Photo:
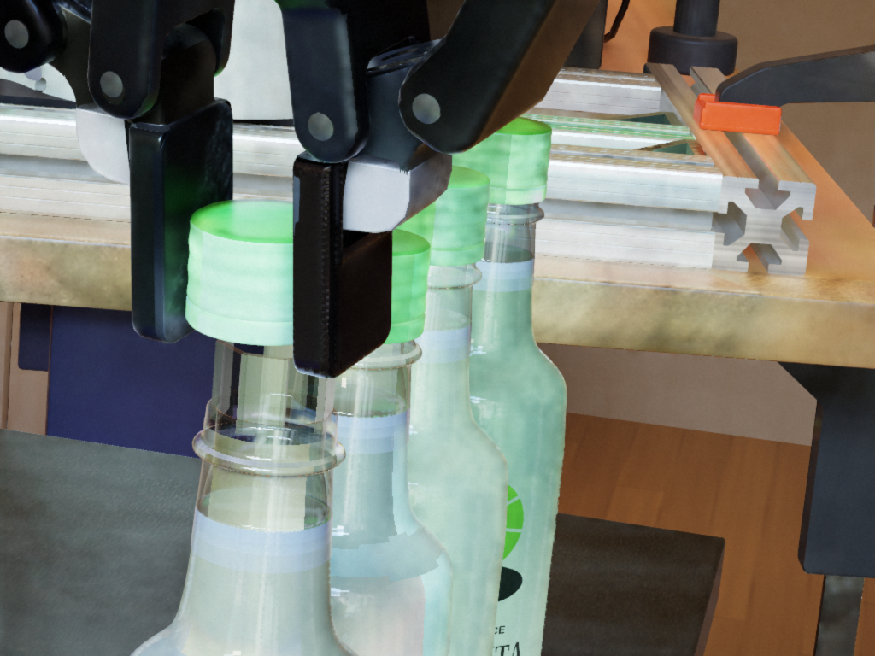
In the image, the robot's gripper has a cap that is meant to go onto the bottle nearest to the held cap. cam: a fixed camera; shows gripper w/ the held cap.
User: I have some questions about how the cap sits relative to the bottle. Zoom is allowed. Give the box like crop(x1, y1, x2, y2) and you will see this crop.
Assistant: crop(130, 170, 390, 430)
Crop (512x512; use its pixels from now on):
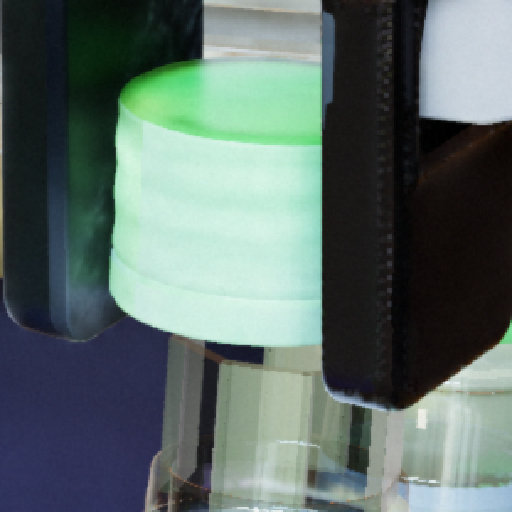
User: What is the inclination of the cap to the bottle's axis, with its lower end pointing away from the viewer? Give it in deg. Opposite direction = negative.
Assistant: 4
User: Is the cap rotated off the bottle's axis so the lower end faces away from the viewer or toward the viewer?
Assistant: away
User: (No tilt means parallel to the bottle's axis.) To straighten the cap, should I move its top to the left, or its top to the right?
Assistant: Top to the right
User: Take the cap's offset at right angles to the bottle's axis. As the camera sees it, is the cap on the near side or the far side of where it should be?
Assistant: the far side
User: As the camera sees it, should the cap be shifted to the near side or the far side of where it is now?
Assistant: the near side
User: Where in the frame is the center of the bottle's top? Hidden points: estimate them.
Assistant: (290,341)
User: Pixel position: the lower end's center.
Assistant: (262,297)
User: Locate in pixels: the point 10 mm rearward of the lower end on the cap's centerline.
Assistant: (267,184)
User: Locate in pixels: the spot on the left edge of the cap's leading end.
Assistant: (109,289)
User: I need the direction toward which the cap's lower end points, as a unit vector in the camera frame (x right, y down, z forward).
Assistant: [-0.06, 0.95, 0.32]
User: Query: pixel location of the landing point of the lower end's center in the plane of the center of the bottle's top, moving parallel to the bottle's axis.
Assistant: (259,334)
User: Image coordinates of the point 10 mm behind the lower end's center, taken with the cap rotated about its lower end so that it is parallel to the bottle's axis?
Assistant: (271,182)
